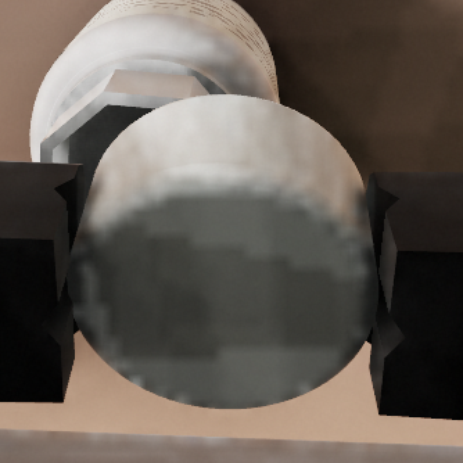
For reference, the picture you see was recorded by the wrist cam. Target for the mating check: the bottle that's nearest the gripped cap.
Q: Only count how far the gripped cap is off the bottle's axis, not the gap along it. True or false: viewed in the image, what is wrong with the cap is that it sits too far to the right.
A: True

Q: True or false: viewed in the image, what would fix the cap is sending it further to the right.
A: False

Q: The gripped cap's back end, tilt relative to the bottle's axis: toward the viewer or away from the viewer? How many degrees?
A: 14 degrees away

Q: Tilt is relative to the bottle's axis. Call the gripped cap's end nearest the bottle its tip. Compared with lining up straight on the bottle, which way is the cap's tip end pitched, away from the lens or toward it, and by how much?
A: Toward the lens, 14°

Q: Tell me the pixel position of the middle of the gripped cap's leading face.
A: [227, 213]

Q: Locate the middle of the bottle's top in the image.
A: [139, 193]

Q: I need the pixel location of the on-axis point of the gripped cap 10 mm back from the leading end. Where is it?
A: [222, 274]

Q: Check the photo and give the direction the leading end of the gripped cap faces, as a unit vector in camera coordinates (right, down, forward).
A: [0.08, -0.50, 0.86]

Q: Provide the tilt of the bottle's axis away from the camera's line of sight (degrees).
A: 22

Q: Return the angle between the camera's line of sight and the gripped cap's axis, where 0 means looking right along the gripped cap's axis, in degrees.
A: 36

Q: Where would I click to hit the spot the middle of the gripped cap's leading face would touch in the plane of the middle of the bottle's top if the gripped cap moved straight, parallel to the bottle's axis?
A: [228, 199]
